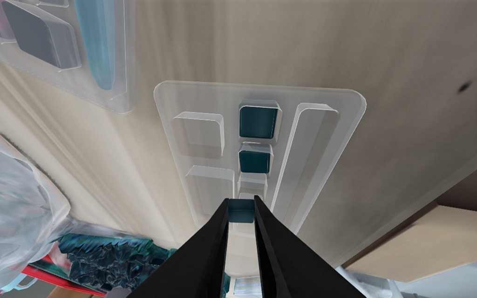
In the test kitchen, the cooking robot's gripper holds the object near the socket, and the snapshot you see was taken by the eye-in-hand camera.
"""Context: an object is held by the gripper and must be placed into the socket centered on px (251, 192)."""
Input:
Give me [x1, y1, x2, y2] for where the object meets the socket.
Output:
[190, 150, 290, 250]
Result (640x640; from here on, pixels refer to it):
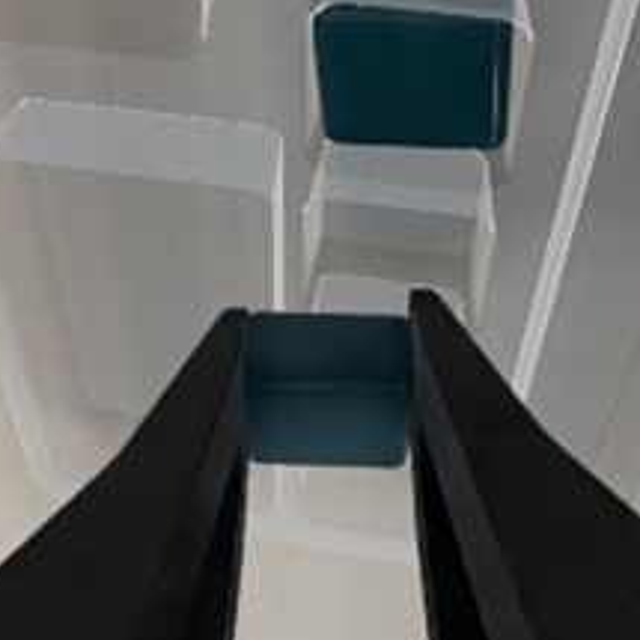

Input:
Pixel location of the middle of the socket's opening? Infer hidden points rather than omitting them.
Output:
(393, 274)

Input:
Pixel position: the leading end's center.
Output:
(328, 352)

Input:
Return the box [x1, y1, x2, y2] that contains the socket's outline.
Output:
[299, 197, 501, 344]

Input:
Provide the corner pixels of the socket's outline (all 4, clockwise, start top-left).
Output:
(302, 197), (501, 222), (474, 344), (299, 319)

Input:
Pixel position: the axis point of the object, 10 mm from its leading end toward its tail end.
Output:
(326, 431)

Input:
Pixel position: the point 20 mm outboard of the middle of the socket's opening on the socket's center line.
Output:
(379, 436)

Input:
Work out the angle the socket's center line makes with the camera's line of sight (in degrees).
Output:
53

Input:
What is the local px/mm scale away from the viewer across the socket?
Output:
5.3

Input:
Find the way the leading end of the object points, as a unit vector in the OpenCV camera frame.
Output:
[0.03, -0.60, 0.80]

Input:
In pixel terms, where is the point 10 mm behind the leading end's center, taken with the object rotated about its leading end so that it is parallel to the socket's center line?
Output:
(317, 429)

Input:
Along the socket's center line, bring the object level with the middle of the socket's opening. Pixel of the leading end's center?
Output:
(331, 327)

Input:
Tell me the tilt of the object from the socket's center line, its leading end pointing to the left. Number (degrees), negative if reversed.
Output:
7

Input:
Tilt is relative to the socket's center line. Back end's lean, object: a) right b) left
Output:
a

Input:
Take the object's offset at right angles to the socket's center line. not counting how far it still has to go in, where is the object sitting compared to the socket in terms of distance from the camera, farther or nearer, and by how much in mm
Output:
farther, 12 mm

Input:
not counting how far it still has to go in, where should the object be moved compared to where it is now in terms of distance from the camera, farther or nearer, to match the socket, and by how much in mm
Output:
nearer, 12 mm

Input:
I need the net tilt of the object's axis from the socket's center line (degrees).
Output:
7
